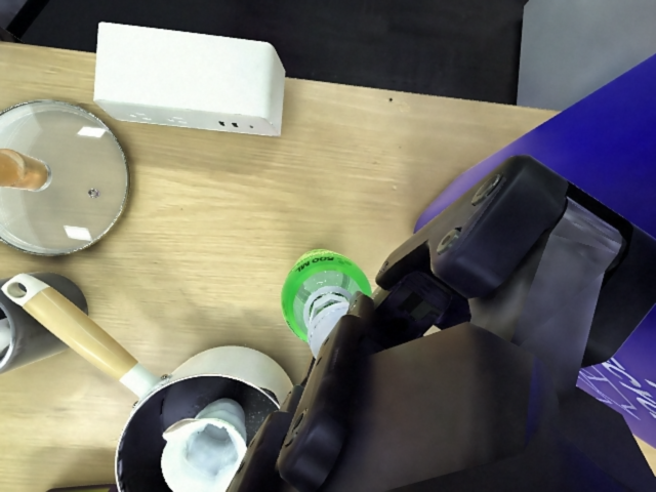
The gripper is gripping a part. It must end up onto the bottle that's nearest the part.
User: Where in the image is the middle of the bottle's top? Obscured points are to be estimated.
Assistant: [334, 323]
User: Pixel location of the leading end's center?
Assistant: [336, 329]
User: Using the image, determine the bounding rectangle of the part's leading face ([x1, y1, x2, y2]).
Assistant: [306, 301, 363, 355]
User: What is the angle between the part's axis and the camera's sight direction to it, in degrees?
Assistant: 43.8°
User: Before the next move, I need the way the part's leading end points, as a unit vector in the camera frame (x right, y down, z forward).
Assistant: [-0.37, -0.34, 0.86]
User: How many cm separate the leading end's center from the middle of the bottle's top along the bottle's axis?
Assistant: 0.86 cm
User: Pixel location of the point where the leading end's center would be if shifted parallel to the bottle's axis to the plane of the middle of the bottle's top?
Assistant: [334, 324]
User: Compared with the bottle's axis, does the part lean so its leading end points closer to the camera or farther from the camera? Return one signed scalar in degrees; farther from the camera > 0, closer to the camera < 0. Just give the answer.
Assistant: -24.8
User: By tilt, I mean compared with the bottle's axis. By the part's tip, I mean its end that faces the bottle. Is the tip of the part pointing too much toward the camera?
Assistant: Yes
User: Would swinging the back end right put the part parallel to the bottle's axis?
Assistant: no
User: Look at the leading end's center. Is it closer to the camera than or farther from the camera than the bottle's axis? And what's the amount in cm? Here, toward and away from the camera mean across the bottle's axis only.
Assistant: farther, 0.06 cm
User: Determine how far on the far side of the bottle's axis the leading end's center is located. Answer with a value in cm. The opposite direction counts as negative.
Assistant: 0.06
